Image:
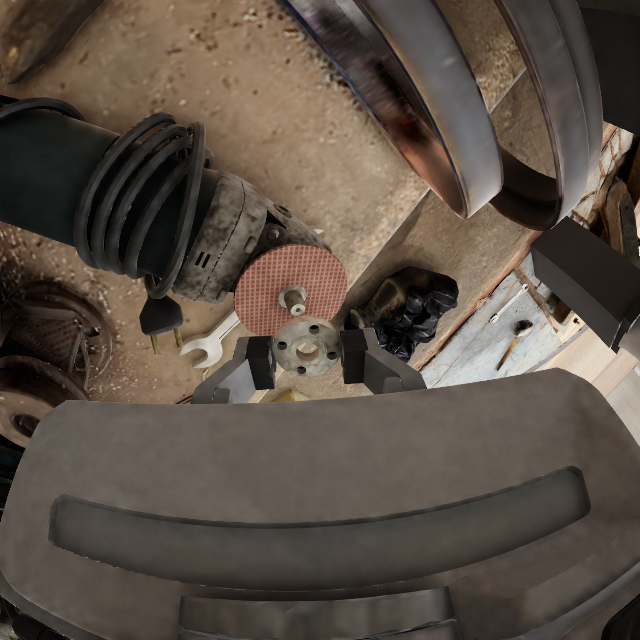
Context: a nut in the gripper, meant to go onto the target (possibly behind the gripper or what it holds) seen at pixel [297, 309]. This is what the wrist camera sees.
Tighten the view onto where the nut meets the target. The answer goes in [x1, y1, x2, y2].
[260, 280, 370, 390]
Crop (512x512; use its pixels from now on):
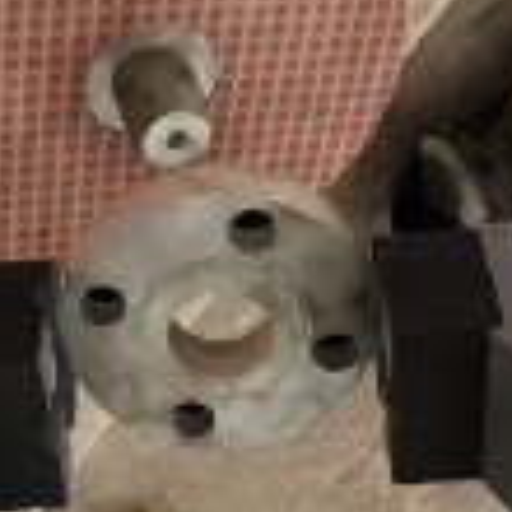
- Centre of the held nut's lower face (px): [220, 299]
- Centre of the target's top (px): [176, 139]
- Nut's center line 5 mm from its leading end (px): [220, 330]
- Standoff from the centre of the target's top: 26.6 mm
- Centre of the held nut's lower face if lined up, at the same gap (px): [247, 308]
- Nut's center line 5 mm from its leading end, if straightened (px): [234, 336]
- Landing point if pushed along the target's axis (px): [152, 129]
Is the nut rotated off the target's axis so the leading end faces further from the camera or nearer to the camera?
Further
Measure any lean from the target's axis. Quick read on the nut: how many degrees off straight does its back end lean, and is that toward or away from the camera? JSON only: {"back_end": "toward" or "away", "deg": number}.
{"back_end": "toward", "deg": 15}
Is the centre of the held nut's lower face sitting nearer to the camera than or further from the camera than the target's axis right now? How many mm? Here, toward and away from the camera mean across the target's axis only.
Nearer, 2.7 mm
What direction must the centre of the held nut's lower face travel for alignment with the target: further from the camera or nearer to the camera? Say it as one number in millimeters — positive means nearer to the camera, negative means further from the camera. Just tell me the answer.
-2.7
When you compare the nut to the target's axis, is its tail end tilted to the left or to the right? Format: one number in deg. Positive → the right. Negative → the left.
-12
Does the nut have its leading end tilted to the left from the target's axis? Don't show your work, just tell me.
No
